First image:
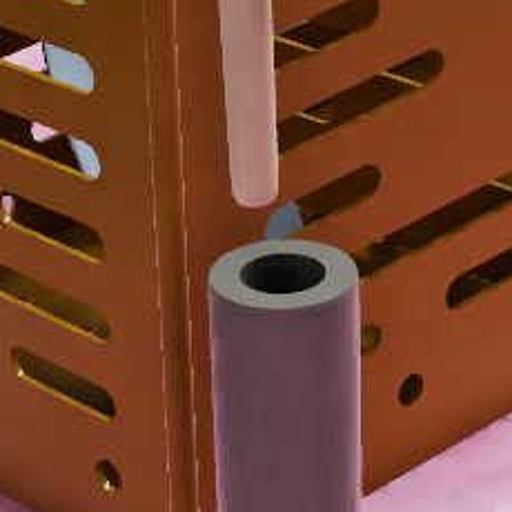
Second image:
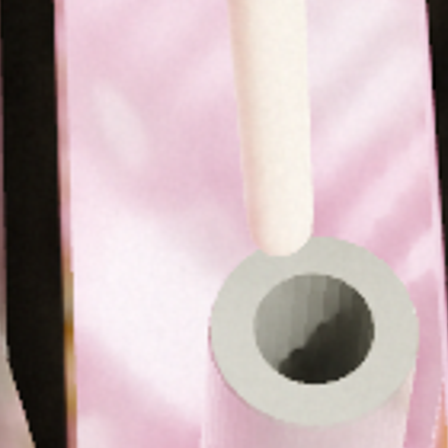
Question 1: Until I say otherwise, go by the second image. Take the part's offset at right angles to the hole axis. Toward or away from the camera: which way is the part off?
Away from the camera

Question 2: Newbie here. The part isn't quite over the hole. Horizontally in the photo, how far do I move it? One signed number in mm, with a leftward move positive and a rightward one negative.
-3.0 mm

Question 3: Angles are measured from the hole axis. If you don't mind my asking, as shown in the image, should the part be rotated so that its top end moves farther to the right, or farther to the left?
Its top end should move 4.4° farther to the right.
